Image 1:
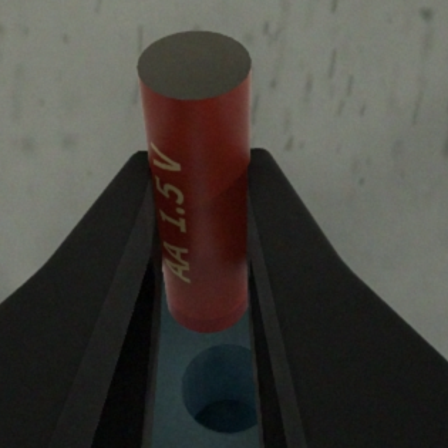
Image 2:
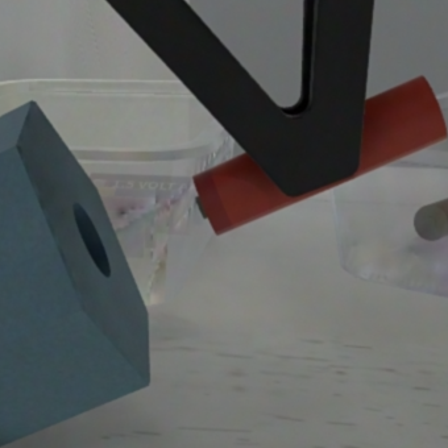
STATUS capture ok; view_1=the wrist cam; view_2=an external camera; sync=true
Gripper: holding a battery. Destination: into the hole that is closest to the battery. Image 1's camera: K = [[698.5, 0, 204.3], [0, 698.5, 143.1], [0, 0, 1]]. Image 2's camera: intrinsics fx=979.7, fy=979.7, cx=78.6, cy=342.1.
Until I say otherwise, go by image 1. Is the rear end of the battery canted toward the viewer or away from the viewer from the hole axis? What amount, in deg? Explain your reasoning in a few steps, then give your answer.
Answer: If it were straight, the battery would be seen about 33° from end-on
It's seen about 34° from end-on
Its rear end leans 34 - 33 = 1° away from the viewer, so its leading end points toward the viewer
=> away, 1°

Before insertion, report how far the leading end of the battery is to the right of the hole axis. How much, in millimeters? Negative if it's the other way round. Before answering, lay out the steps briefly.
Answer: Leading end at (208,301), hole at (227,386)
Gap along the axis ≈ 22.8 mm
Pushed straight in, it lands at (211,367)
Its miss has a component of 16.0 px to the left
Scale that way ≈ 5.32 px/mm
Offset = 16.0 / 5.32 = 3.0 mm
=> -3.0

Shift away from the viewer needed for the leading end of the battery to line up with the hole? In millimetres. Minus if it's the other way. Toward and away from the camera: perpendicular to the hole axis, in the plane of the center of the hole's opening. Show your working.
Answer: Image 1: leading end at (208,301), hole at (227,386)
Image 2: leading end at (199,208), hole at (92,239)
Let g be the gap along the axis, d the offset away from image 1's camera, and s the offset to the right in image 1
s ≈ -3.0 mm
In image 1 it looks 13.5 mm out along the axis: 0.44 g + 0.9 d + 0.02 s = 13.5
In image 2 it looks 23.1 mm out along the axis: 0.98 g + 0.03 d - 0.2 s = 23.1
Solving: g = 22.8 mm, d = 3.9 mm
=> -3.9

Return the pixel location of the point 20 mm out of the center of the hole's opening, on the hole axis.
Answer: (227,330)

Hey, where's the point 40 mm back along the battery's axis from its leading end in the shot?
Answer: (197,122)

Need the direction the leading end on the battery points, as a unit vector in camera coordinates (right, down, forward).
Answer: [0.04, 0.73, 0.69]

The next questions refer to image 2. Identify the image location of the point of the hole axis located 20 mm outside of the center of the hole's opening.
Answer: (179,199)

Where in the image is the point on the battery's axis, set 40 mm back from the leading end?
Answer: (387,127)

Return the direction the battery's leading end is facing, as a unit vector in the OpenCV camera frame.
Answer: [-0.90, 0.37, 0.24]

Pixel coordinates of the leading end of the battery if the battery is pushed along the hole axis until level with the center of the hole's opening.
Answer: (101,252)

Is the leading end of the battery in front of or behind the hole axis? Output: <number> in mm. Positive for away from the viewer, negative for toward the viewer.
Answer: 3.6

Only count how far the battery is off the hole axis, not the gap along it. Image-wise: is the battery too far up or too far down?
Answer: Too far down

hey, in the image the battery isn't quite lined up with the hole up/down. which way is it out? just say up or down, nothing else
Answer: down
